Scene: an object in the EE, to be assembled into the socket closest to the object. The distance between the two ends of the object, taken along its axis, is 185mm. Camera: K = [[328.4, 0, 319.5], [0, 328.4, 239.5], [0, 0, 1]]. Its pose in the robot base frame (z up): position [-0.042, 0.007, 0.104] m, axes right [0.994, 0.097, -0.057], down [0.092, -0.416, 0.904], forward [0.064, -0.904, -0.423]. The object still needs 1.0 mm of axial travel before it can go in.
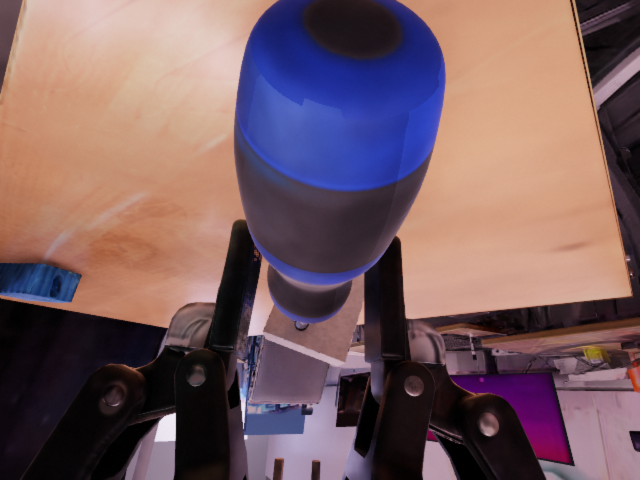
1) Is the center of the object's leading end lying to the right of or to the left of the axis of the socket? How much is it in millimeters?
left, 0.2 mm
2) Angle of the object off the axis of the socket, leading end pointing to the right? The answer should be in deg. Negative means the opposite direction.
0
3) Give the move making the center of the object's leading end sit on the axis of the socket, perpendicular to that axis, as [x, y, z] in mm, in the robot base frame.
[0.2, 0.0, 0.4]
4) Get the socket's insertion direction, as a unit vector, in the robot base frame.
[0.00, -1.00, 0.00]
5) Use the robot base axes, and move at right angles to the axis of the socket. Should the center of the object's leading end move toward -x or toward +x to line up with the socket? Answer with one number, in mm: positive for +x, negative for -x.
0.2
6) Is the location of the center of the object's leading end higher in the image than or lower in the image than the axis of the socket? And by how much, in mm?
higher, 0.4 mm
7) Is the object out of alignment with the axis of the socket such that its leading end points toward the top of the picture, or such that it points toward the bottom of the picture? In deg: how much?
down, 1 degree
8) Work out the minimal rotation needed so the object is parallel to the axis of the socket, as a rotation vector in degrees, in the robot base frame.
[1, 0, 0]
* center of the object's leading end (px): (301, 322)
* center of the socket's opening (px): (301, 323)
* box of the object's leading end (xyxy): [295, 316, 307, 328]
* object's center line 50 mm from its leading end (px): (305, 301)
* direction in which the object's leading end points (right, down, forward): [-0.09, 0.44, 0.89]
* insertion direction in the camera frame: [-0.10, 0.42, 0.90]
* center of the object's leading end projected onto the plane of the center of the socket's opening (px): (301, 323)
